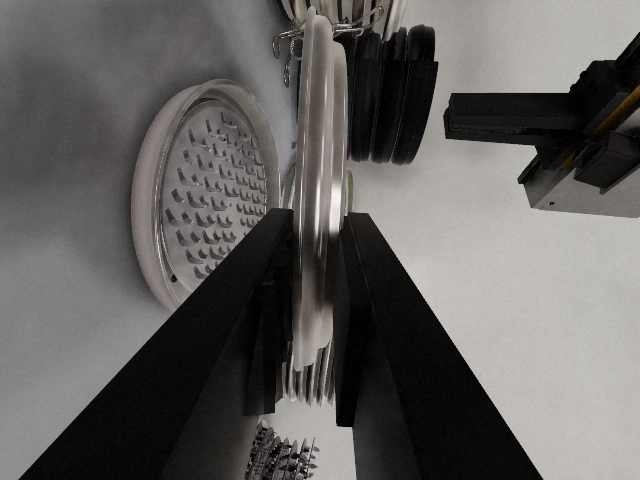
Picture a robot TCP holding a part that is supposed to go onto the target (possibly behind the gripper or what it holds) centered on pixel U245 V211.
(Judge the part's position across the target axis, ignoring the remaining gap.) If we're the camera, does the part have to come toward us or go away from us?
away from us

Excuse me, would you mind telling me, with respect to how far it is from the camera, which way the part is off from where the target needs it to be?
Too near the camera

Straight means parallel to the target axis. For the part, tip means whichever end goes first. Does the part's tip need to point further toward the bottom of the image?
No

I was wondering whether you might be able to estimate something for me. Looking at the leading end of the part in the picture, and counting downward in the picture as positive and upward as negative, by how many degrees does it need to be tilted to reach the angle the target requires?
-3.3°

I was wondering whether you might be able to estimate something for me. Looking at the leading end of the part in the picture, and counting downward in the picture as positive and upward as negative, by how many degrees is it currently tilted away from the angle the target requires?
+3.3°

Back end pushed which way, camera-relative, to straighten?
Toward the camera.

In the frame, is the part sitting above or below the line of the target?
Above

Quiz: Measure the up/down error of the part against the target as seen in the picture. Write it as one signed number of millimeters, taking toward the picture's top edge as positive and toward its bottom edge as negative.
+6.8 mm
